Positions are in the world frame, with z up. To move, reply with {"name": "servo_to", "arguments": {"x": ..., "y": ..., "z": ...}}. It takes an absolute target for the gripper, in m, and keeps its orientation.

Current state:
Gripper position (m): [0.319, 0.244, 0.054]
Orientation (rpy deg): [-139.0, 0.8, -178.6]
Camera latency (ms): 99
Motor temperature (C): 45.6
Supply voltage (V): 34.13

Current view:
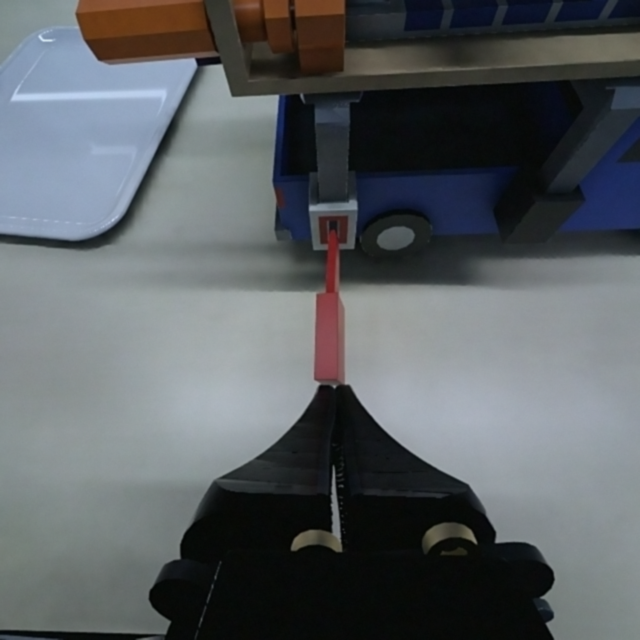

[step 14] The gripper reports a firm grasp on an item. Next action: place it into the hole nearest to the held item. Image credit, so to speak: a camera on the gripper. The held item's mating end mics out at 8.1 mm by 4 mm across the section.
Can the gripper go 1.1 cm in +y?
{"name": "servo_to", "arguments": {"x": 0.319, "y": 0.255, "z": 0.054}}
